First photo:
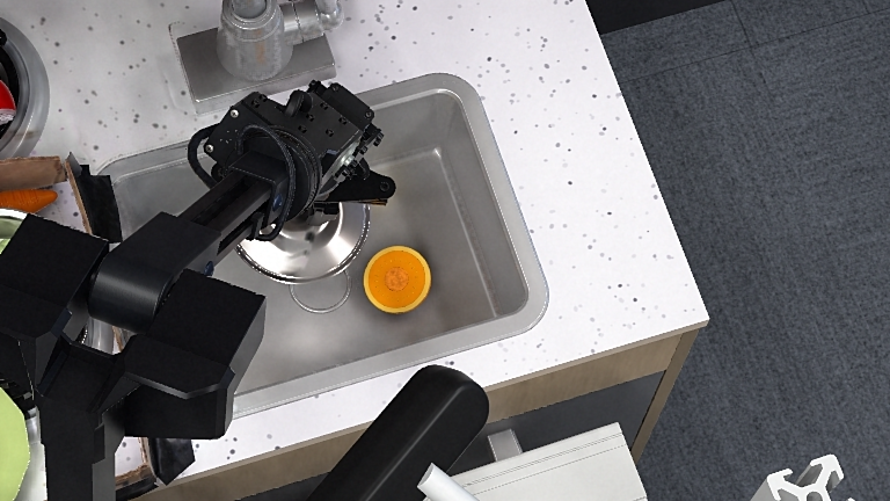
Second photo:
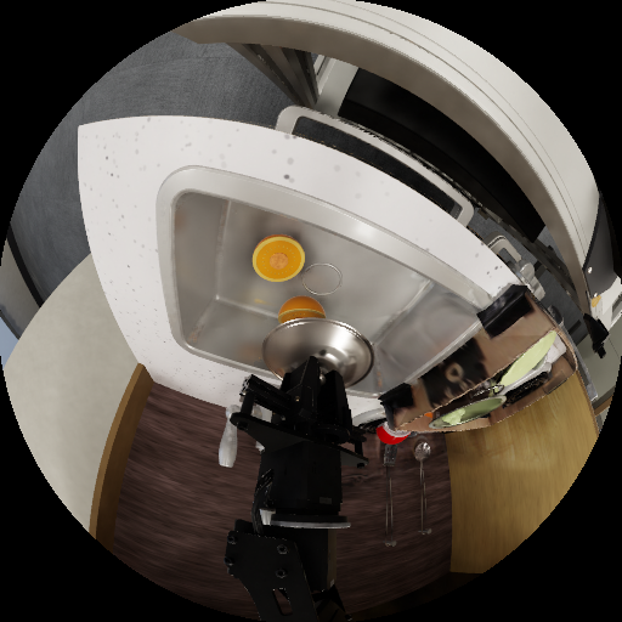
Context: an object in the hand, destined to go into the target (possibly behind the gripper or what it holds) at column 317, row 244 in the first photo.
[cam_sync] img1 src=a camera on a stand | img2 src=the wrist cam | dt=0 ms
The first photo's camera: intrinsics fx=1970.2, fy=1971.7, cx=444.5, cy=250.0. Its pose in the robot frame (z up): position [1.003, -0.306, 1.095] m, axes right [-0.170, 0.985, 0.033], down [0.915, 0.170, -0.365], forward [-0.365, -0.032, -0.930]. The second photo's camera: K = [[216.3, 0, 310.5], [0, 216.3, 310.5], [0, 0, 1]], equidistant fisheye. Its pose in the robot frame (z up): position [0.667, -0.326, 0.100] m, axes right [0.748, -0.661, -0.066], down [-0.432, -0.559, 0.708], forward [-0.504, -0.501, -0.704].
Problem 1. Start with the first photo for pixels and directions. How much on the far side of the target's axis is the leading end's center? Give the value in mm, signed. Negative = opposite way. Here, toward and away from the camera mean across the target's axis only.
17.1
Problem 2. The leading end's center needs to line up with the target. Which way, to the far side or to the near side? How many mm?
near side, 17.1 mm
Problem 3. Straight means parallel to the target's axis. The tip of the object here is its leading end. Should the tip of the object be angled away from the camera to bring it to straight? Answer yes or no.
no
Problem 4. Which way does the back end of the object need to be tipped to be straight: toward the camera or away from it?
The back end needs to be tipped away from the camera.
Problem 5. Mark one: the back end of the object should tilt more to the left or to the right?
left
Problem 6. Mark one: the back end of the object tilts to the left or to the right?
right
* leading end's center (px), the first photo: (297, 214)
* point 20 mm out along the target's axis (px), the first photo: (316, 231)
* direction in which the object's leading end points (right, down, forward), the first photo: [-0.15, 0.29, 0.94]
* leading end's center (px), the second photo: (317, 359)
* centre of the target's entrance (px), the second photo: (319, 336)
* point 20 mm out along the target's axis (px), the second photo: (318, 360)
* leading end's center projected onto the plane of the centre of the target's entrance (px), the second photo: (317, 352)
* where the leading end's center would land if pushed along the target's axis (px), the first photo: (297, 219)
